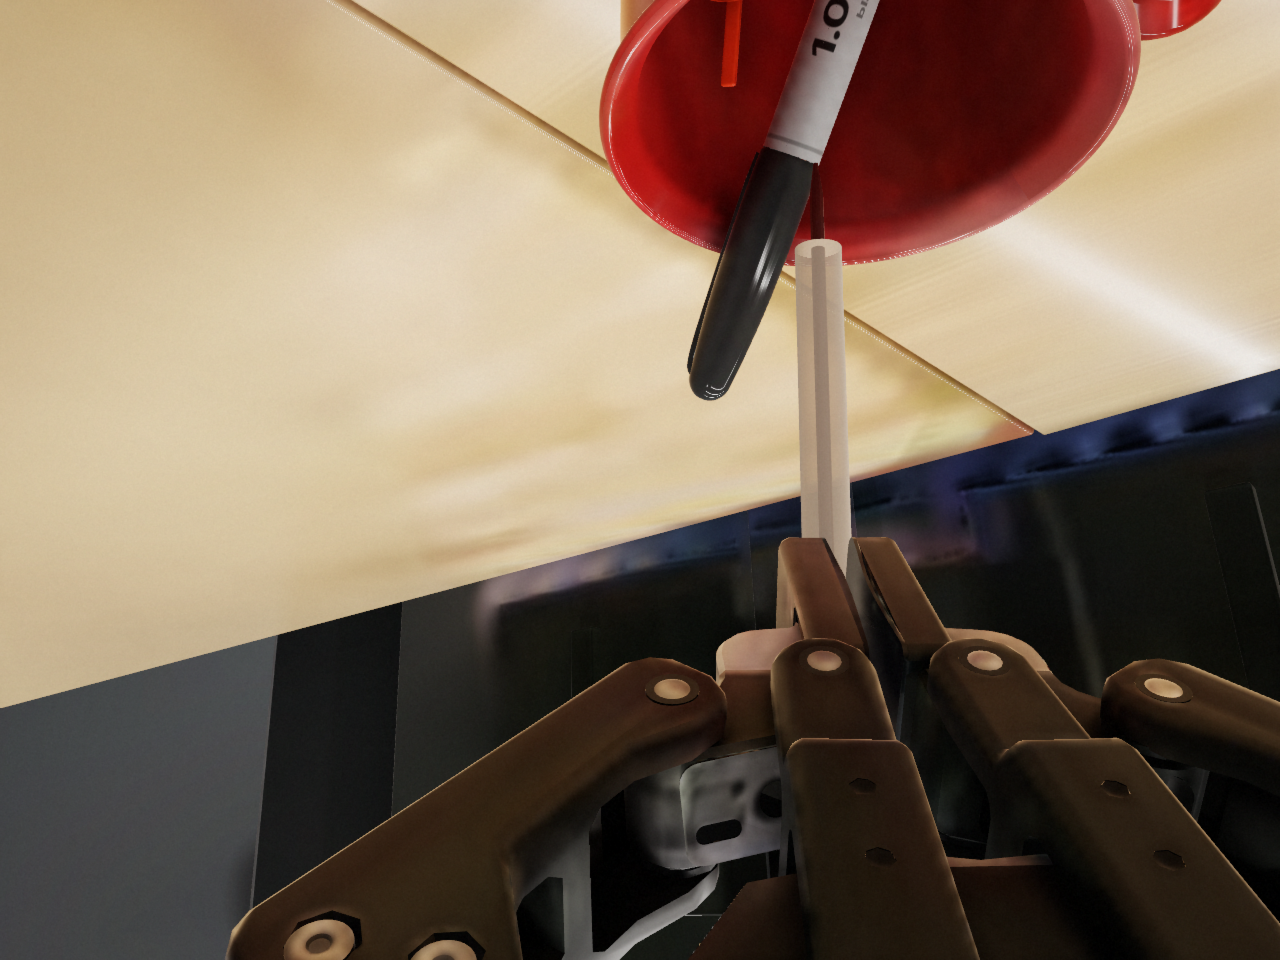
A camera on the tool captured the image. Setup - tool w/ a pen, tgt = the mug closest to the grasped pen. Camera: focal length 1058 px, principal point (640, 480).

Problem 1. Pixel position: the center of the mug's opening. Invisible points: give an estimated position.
(858, 130)
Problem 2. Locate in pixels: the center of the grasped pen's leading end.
(815, 163)
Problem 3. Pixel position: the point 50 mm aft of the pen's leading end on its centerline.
(823, 439)
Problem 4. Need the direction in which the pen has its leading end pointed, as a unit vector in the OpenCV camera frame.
[0.01, -0.98, 0.20]
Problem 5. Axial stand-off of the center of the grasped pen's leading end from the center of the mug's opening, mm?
1.8 mm
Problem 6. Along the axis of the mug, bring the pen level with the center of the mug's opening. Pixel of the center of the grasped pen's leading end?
(814, 154)
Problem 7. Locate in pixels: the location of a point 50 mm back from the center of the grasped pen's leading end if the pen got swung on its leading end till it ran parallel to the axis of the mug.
(835, 425)
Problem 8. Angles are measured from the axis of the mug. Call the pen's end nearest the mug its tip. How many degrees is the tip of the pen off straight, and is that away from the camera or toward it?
8°, toward the camera
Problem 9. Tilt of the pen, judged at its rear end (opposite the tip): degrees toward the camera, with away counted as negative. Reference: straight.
-8°
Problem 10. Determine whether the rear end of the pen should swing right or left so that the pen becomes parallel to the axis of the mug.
Right
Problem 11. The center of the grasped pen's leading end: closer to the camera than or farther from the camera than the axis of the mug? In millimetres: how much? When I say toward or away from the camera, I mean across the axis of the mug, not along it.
Farther, 4.9 mm
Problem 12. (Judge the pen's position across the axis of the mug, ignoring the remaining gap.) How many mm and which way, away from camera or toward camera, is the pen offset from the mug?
4.9 mm away from the camera.
